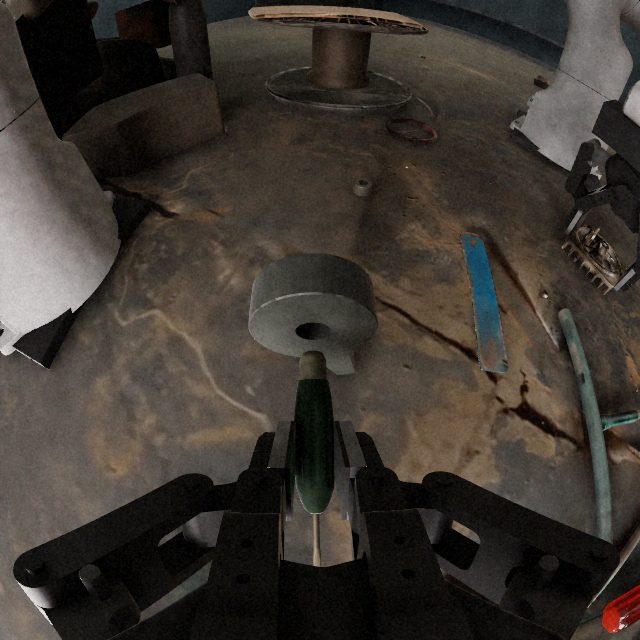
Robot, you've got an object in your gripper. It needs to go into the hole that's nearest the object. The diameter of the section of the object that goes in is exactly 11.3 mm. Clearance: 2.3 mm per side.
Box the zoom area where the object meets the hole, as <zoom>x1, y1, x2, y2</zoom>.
<zoom>220, 260, 390, 430</zoom>
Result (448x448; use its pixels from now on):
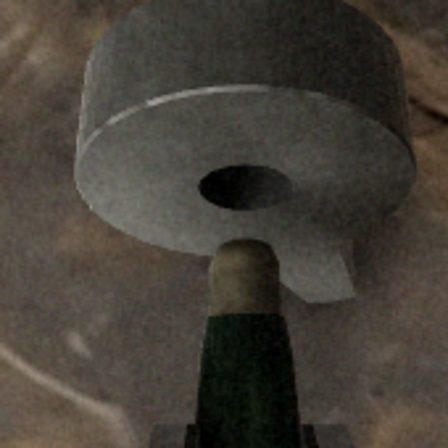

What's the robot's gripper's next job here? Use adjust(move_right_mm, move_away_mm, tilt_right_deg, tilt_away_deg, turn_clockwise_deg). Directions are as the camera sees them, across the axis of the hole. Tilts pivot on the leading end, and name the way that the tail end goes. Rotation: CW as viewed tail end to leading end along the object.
adjust(0.3, 1.9, 0, -15, 0)
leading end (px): (244, 239)
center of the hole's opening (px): (245, 188)
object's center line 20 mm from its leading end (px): (246, 364)
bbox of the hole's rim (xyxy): [198, 164, 292, 210]
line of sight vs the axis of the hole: 61°
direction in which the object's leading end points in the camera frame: [-0.02, -0.96, 0.28]
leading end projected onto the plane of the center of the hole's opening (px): (244, 183)
